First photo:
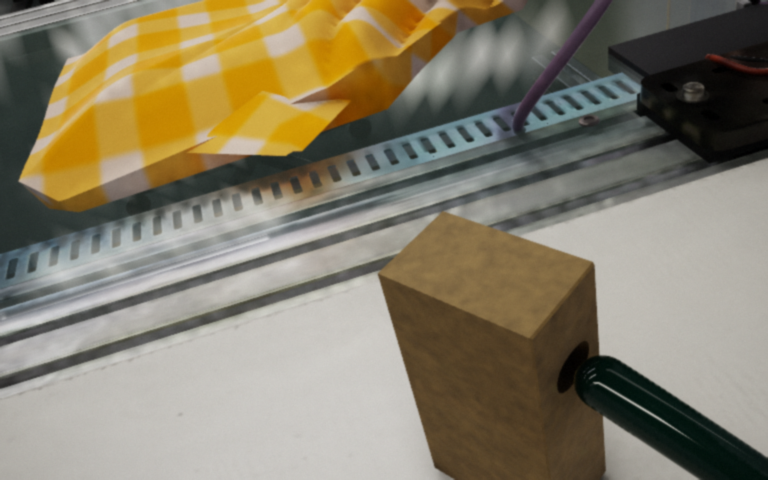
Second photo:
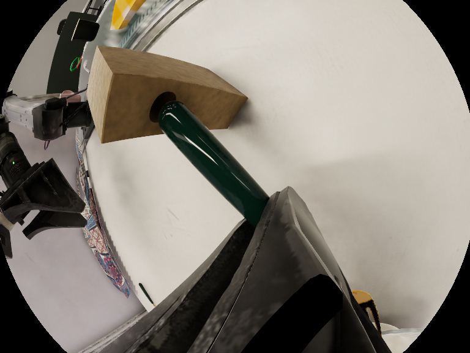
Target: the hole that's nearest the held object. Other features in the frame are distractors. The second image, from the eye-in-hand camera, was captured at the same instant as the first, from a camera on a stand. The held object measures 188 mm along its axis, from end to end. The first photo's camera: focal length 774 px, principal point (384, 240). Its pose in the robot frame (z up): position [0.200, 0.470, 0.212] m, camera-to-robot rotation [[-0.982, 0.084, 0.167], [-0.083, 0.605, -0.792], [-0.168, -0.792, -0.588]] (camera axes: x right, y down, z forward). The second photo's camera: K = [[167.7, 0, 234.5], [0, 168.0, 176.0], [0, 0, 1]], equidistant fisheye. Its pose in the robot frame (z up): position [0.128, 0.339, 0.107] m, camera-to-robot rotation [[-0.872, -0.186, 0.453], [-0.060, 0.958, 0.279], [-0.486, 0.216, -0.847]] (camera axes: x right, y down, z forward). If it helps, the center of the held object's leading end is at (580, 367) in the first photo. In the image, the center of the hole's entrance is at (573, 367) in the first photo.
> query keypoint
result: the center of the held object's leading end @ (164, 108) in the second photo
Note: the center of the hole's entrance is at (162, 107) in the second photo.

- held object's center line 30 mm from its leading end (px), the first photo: (689, 439)
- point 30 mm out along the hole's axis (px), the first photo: (689, 417)
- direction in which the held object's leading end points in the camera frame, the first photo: [-0.70, -0.47, 0.54]
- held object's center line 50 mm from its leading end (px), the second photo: (249, 200)
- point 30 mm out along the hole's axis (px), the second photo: (204, 154)
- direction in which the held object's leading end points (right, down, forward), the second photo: [-0.68, -0.73, 0.01]
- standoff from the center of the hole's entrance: 1.7 mm
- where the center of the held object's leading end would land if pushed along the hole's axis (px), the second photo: (162, 106)
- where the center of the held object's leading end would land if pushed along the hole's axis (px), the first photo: (574, 364)
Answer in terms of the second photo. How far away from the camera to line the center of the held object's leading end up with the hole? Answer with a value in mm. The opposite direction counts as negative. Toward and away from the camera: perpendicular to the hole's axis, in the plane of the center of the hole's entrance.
0.6
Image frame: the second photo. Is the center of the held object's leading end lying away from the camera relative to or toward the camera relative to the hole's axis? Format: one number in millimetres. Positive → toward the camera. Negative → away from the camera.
0.6
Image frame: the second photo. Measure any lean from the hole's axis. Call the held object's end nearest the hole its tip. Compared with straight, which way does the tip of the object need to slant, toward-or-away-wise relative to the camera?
Away from the camera
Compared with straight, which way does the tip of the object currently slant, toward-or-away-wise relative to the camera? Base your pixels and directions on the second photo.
Toward the camera
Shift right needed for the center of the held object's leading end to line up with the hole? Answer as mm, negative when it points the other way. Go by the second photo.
-0.4
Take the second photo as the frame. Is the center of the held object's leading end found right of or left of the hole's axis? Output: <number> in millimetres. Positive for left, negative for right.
-0.4
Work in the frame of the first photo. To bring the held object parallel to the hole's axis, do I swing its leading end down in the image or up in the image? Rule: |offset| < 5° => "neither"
down
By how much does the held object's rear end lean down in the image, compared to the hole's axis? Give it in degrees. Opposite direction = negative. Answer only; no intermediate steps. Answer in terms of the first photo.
10.2
